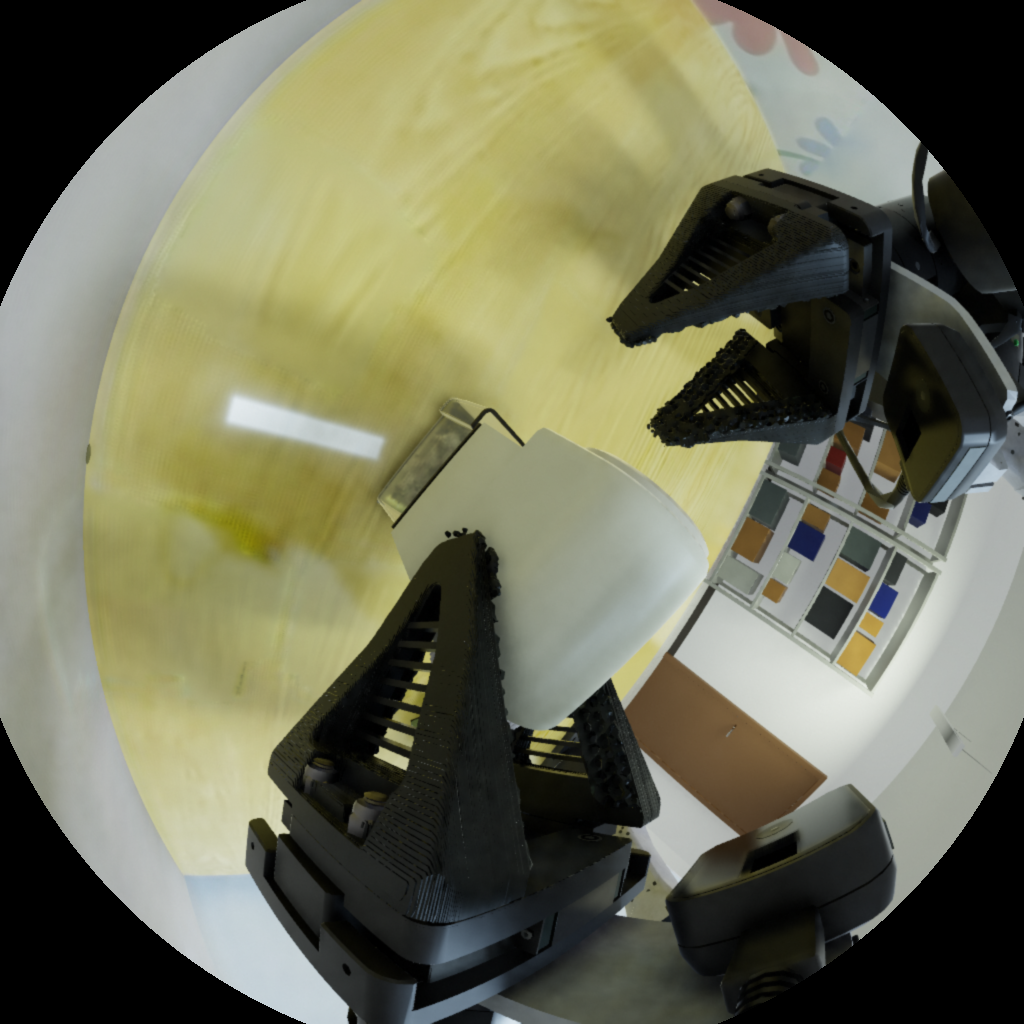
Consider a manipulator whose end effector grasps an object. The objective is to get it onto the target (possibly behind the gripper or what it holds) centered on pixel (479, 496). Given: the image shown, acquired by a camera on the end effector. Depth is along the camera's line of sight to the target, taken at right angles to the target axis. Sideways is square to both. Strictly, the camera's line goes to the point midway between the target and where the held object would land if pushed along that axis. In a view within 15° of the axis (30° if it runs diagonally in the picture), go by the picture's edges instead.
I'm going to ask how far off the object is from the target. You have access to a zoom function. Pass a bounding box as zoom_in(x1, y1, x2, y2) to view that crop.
zoom_in(330, 310, 810, 790)
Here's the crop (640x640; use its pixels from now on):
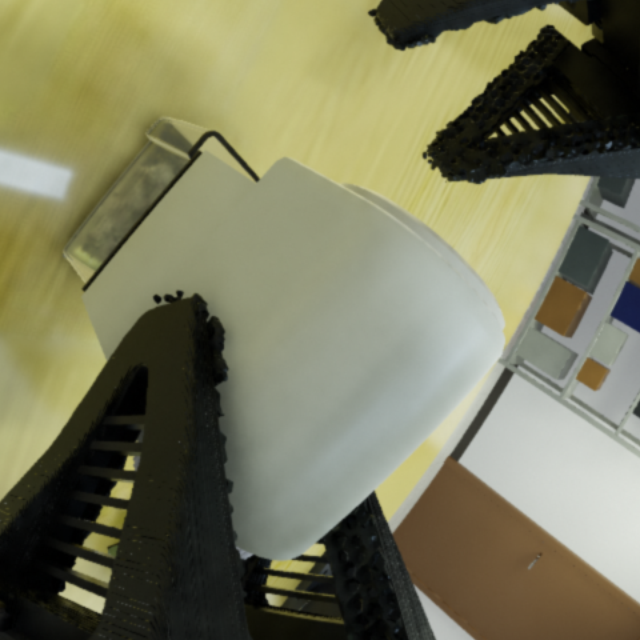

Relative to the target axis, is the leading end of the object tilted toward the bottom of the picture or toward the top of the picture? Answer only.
up

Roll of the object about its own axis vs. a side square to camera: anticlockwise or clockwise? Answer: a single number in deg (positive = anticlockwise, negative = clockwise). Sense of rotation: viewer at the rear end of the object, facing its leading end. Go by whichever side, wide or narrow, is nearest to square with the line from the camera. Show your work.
Across its leading end, its midline runs from [145, 331] to [258, 200]
Square to the camera, that would run from [134, 323] to [266, 210]
So it's rolled about 10° anticlockwise
Answer: 10

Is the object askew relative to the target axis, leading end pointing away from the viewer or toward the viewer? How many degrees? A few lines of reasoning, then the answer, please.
Leading end at [200, 267]
50 mm back along its center line: [294, 376]
If it were straight, that would be at [320, 367]
The difference has a component of 12.5 px toward the viewer
At about 2.47 px/mm, that's 12.5 / 2.47 = 5.1 mm
Its rear end leans asin(5.1 / 50) = 6° that way, so its leading end points away from the viewer
Answer: away, 6 deg

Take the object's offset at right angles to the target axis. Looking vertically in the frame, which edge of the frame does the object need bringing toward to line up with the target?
The top edge

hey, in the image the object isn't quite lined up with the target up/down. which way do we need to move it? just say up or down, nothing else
up

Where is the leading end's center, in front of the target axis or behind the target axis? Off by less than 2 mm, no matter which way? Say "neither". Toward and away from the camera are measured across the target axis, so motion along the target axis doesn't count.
in front

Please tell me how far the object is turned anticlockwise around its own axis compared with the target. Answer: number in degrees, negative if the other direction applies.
1
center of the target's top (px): [199, 249]
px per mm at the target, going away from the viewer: 2.6
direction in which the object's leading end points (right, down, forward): [-0.45, -0.45, 0.77]
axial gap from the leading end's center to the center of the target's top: 8.8 mm
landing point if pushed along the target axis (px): [184, 254]
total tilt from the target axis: 8 deg
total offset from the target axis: 4.8 mm
